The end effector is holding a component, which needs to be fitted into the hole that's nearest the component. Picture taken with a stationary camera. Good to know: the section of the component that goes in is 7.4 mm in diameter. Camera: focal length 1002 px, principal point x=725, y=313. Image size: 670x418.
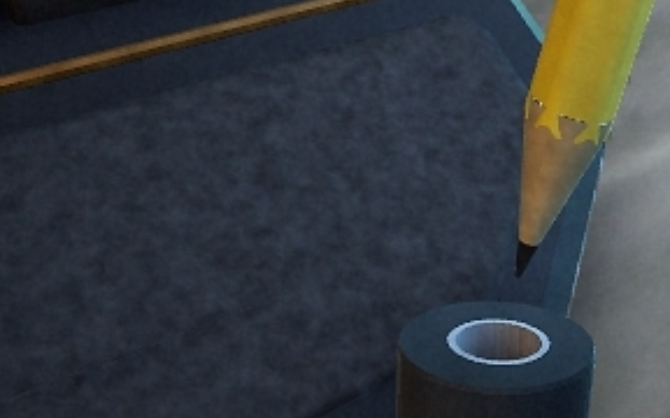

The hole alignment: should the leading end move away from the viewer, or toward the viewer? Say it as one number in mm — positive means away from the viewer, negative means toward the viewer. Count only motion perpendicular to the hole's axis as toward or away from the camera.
2
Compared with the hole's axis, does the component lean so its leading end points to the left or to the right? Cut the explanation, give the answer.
left
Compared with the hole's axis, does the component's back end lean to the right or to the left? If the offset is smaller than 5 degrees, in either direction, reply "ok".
right
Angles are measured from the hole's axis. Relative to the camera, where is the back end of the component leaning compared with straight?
Toward the camera
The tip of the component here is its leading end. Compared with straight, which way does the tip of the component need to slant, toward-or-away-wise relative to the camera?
Toward the camera
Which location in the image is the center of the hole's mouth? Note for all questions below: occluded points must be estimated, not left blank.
x=499, y=341
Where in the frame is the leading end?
x=517, y=276
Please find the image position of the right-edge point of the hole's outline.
x=542, y=343
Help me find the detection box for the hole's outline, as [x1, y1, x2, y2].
[455, 322, 542, 360]
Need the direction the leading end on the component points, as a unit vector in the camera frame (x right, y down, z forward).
[-0.36, 0.82, 0.45]
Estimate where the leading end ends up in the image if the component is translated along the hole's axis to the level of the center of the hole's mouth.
x=512, y=352
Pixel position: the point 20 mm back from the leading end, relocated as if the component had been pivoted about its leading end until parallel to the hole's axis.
x=533, y=59
